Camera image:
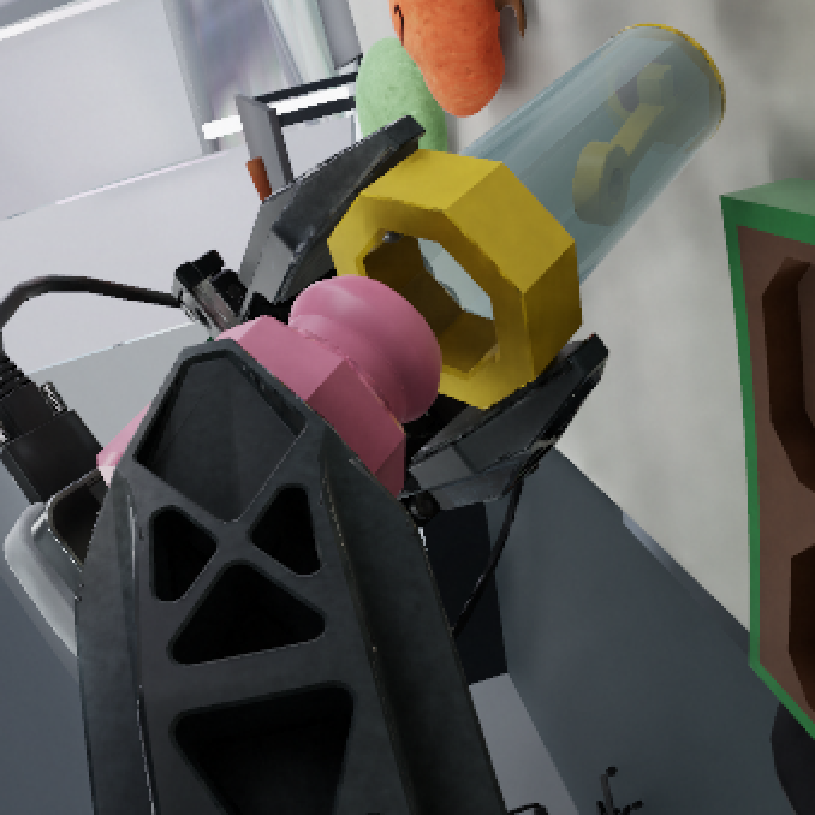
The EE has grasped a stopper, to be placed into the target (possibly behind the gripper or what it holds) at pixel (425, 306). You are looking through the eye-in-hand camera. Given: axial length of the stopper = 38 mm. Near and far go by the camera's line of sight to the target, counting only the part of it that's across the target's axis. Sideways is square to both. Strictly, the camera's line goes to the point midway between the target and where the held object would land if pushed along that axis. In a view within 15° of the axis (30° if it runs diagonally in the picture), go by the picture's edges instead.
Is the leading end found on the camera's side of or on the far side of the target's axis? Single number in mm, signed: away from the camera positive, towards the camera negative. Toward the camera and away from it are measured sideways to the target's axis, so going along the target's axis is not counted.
-5.5
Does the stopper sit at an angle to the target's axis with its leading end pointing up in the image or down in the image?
up
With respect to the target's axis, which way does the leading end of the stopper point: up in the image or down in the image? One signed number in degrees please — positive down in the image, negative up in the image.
-5
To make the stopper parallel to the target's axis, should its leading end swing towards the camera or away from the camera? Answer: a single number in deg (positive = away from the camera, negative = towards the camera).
-1
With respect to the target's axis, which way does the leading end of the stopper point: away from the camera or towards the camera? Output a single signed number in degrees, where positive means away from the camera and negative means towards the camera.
1
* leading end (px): (382, 331)
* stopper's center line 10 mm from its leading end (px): (336, 382)
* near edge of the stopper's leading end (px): (414, 301)
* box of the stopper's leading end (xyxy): [321, 270, 447, 389]
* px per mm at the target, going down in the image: 7.0
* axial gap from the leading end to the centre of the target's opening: 11.5 mm
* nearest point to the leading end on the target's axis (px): (374, 354)
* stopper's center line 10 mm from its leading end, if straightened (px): (331, 378)
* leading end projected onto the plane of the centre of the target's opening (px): (435, 283)
